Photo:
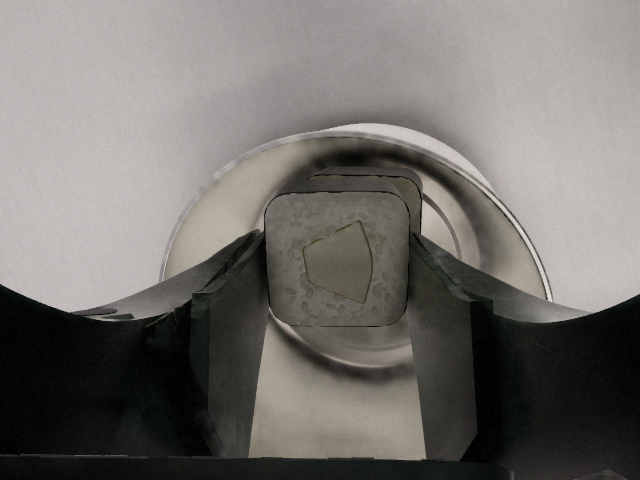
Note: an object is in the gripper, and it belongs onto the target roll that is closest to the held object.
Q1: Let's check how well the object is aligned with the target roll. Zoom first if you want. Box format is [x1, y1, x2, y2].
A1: [220, 110, 530, 420]
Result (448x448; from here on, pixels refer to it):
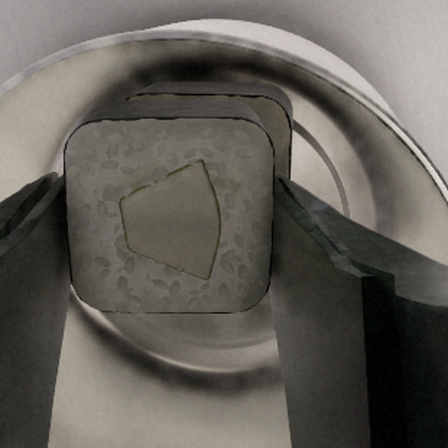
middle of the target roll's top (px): (198, 182)
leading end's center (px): (171, 187)
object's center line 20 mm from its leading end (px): (169, 215)
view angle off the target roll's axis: 18°
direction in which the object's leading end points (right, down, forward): [0.06, -0.29, 0.96]
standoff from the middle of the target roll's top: 0.0064 m
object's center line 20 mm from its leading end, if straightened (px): (152, 213)
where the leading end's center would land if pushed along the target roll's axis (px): (176, 180)
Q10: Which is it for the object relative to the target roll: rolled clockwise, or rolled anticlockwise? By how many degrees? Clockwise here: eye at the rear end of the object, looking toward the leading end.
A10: anticlockwise, 1°
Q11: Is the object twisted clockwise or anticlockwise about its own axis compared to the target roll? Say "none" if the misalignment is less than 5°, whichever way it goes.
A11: none
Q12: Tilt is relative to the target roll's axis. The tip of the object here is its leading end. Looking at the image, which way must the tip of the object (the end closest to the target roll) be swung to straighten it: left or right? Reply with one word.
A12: right
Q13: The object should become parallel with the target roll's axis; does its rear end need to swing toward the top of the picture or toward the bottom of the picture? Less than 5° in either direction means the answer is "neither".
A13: neither
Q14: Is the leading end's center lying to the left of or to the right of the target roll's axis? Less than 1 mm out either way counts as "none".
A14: left
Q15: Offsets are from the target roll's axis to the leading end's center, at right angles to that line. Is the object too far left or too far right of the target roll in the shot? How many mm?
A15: Left, 5.4 mm
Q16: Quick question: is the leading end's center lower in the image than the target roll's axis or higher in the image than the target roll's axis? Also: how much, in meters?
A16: higher, 0.0004 m
